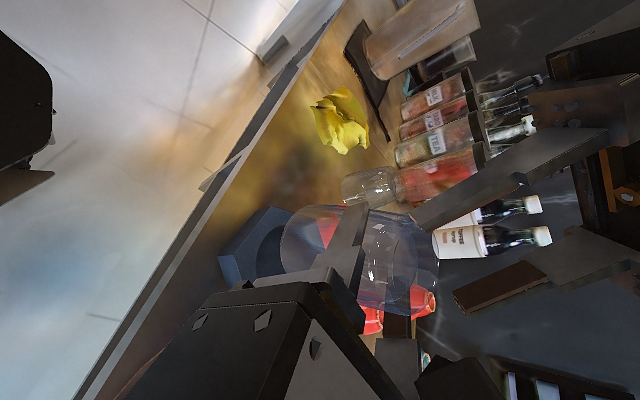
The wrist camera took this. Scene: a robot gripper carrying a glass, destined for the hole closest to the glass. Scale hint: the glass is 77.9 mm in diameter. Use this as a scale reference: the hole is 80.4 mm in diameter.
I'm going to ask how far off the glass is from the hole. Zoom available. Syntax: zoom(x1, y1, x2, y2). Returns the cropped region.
zoom(240, 90, 540, 390)
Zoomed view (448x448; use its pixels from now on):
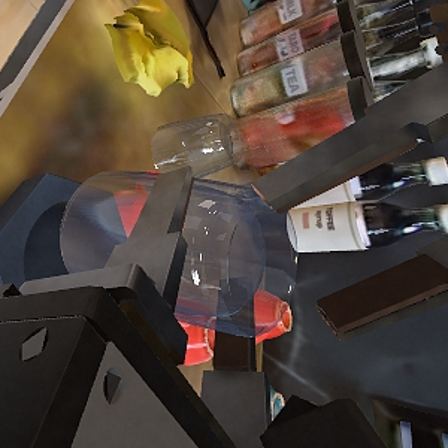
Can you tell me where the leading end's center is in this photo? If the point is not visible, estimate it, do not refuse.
(113, 230)
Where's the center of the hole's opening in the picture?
(75, 257)
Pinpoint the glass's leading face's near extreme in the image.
(58, 231)
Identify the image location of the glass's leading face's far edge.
(156, 230)
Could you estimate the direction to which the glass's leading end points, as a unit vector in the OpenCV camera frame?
[-0.60, 0.04, 0.80]
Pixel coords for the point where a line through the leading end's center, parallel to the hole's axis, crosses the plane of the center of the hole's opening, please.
(79, 234)
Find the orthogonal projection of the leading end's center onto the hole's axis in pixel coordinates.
(110, 256)
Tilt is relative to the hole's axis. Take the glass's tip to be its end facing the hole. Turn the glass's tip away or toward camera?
toward
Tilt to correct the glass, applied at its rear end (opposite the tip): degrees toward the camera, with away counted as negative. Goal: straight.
-8°
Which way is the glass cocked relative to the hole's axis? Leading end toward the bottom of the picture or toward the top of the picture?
Up
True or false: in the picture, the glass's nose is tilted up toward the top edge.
True
